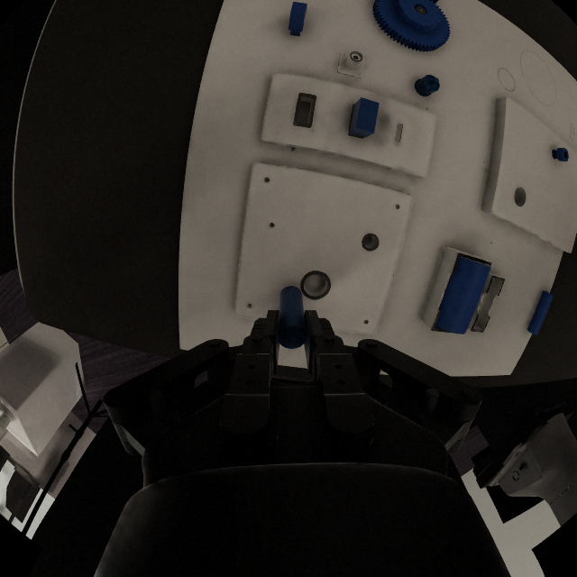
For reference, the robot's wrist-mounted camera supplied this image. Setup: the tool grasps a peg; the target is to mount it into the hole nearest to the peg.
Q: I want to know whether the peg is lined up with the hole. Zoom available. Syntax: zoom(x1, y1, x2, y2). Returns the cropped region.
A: zoom(230, 210, 360, 340)
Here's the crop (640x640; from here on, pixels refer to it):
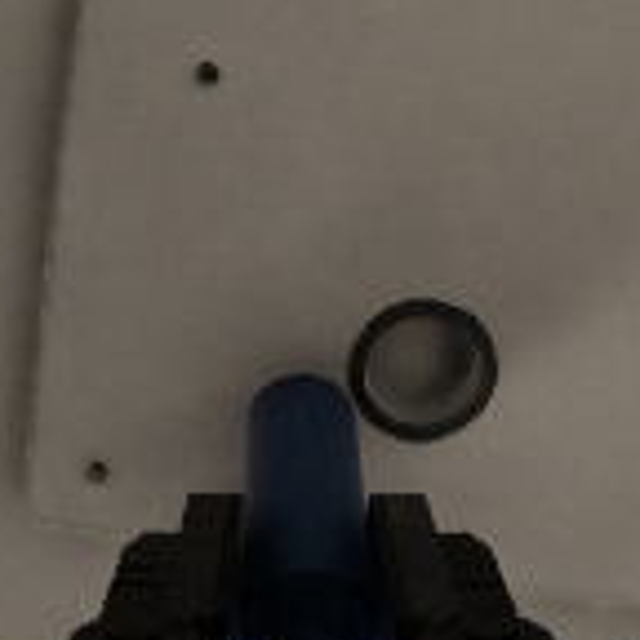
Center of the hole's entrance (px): (423, 372)
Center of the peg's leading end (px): (301, 421)
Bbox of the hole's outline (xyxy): [364, 316, 481, 426]
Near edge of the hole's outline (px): (415, 317)
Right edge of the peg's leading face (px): (356, 413)
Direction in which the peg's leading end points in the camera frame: [0.00, -0.45, 0.89]
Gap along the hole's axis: 1.3 mm
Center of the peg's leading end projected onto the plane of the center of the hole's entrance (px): (301, 418)
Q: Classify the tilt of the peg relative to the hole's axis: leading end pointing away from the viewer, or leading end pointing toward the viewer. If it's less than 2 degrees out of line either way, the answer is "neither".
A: Toward
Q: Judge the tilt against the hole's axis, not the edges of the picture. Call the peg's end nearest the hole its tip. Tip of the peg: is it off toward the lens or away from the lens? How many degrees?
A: Toward the lens, 5°
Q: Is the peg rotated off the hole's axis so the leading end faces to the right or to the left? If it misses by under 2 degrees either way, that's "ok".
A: ok
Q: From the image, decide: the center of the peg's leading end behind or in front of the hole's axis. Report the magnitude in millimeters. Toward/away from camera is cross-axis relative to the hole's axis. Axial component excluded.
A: Behind, 4.0 mm
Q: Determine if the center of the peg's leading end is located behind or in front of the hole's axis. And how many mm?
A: Behind, 4.0 mm
